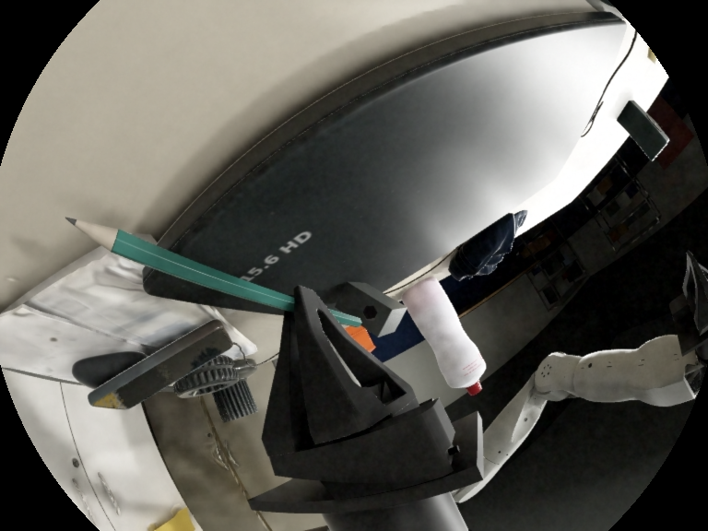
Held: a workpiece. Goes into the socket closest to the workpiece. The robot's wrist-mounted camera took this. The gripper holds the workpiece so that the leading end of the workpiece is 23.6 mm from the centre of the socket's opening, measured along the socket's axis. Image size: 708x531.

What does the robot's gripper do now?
Tilt the workpiece's tail end 11° toward the bottom of the picture and 5° further from the camera, pivoting on its leading end. Shift the workpiece 6.3 mm toward the top of the picture. Then guide it straight in.
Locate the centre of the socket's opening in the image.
[370, 312]
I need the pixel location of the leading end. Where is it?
[357, 322]
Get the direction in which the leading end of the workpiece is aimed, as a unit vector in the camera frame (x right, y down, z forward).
[0.46, 0.31, 0.83]
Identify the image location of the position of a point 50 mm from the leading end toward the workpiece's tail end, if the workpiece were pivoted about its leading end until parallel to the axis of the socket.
[313, 330]
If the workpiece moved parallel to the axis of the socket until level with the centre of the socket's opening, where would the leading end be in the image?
[372, 320]
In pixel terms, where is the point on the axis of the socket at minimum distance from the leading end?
[355, 314]
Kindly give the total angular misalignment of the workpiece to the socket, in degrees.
13°
